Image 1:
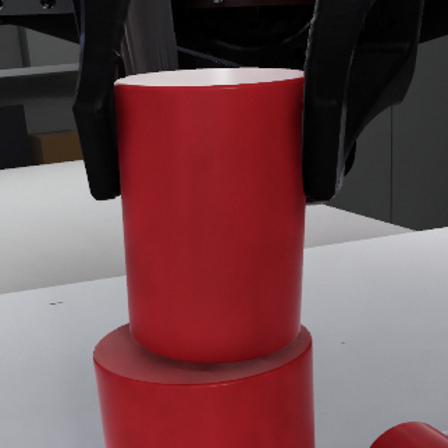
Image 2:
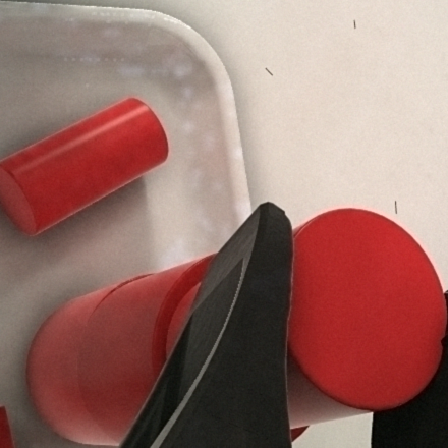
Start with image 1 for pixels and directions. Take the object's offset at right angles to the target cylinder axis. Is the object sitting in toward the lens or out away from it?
out
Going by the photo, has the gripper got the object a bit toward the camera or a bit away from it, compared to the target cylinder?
A bit away from the camera, 1.2 mm.
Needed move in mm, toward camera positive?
1.2 mm
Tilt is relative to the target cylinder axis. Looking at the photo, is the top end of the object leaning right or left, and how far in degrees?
Right, 3°
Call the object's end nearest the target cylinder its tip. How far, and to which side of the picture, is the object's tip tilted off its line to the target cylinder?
3° to the left
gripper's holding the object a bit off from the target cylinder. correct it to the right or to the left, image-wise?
to the left
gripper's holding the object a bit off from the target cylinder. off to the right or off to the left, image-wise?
to the right
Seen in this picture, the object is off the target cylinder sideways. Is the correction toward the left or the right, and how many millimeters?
Toward the left, 2.9 mm
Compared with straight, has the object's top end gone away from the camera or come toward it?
Toward
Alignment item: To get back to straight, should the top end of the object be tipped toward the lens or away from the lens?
The top end should be tipped 5° away from the lens.
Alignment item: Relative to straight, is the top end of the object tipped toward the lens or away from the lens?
The top end is tipped 5° toward the lens.
